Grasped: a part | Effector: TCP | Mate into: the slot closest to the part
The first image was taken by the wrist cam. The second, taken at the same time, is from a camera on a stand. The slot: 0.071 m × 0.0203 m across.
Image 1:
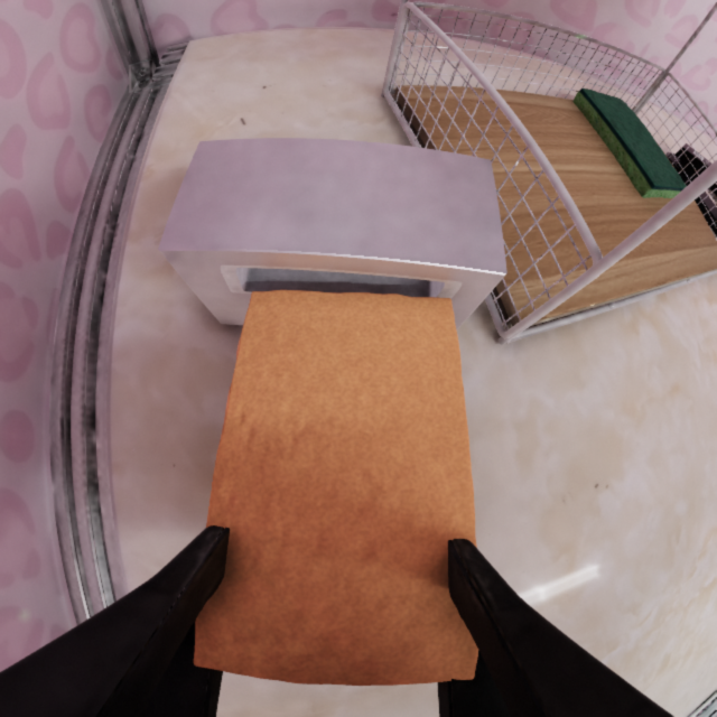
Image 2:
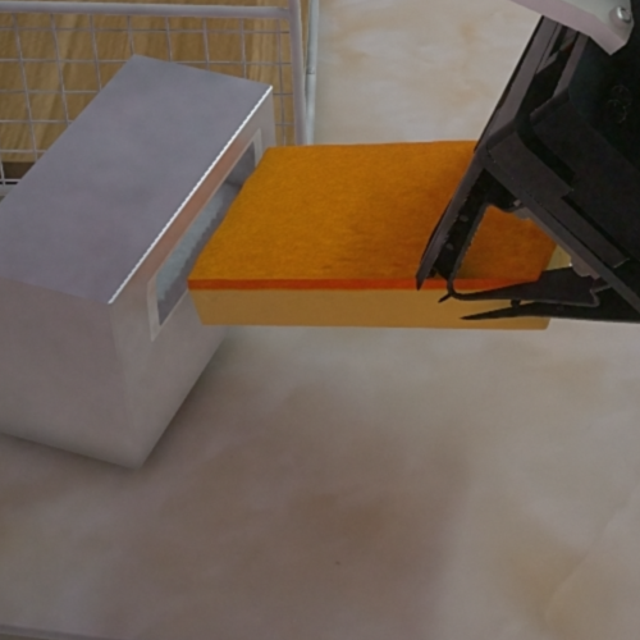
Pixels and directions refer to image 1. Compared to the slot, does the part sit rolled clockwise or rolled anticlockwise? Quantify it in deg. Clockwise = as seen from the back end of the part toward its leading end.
Anticlockwise, 1°

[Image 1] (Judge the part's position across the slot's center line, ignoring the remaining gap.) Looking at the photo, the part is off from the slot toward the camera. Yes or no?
No

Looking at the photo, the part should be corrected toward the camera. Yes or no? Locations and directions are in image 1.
Yes

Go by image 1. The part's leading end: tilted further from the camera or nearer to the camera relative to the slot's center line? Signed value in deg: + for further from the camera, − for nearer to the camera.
16

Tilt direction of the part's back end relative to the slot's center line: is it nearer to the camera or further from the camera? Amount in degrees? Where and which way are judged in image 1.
Nearer, 16°

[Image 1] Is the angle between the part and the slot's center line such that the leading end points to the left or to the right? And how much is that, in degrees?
Left, 1°
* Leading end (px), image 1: (348, 307)
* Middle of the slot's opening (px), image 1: (336, 285)
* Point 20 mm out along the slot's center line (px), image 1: (331, 341)
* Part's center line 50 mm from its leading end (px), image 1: (340, 450)
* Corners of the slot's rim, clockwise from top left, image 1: (230, 266), (445, 282), (431, 306), (245, 291)
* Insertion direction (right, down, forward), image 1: [0.07, -0.96, 0.25]
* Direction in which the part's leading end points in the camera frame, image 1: [0.03, -0.86, 0.51]
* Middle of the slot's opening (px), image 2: (208, 229)
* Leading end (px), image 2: (234, 232)
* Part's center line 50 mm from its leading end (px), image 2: (378, 231)
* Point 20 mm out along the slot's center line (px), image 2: (267, 244)
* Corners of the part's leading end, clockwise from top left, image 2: (266, 146), (283, 189), (200, 326), (179, 281)
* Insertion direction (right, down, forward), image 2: [-0.96, -0.23, 0.16]
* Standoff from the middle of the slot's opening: 0.7 cm
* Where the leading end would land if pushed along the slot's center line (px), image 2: (215, 228)
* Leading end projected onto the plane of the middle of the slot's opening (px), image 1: (349, 290)
